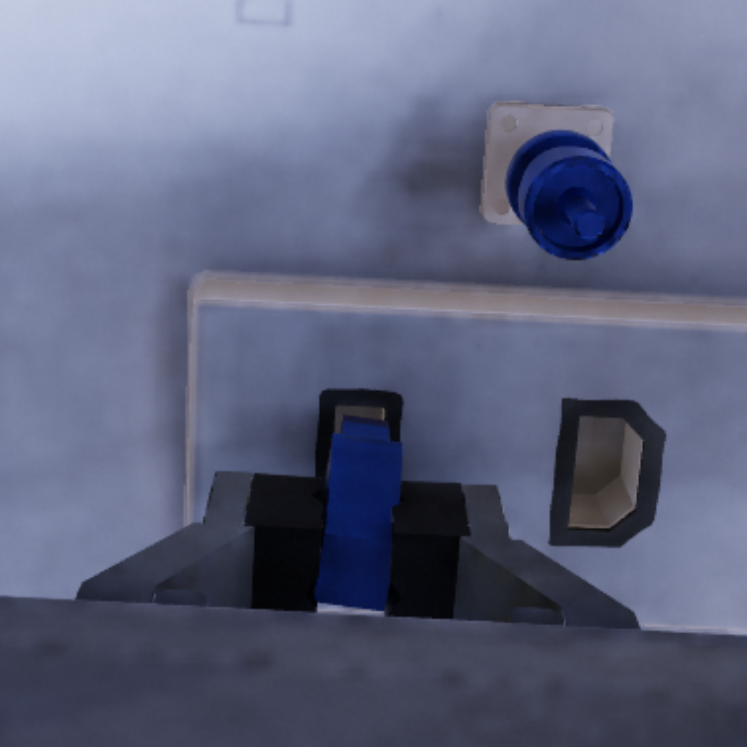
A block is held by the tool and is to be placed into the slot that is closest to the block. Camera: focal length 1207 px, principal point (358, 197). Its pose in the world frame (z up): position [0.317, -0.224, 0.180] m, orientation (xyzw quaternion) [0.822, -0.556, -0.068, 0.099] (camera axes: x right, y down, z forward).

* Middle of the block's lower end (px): (355, 475)
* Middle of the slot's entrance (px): (357, 466)
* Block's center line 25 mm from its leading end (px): (355, 570)
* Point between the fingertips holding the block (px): (353, 521)
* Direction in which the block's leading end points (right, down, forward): [0.00, -0.25, 0.97]
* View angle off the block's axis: 27 degrees
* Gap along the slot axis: 4.3 mm
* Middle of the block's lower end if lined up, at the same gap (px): (357, 480)
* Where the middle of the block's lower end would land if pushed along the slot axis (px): (356, 462)

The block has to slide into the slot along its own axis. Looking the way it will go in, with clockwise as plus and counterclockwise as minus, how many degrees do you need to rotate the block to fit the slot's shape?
-6°

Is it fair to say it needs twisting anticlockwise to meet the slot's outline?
Yes

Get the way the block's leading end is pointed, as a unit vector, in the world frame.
[0.01, 0.01, -1.00]

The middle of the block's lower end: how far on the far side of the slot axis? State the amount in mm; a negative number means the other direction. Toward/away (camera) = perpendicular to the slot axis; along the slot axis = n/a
-0.7

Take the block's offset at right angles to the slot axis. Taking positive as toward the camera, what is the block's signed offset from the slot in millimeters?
+0.7 mm

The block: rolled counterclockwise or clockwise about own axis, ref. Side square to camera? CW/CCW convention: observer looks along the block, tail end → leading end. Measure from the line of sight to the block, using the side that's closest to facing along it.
Clockwise

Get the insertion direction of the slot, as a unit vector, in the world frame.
[0.00, 0.00, -1.00]

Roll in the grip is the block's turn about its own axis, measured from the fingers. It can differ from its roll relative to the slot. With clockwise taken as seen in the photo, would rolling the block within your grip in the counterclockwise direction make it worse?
No

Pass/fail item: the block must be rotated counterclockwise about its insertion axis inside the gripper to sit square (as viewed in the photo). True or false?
True
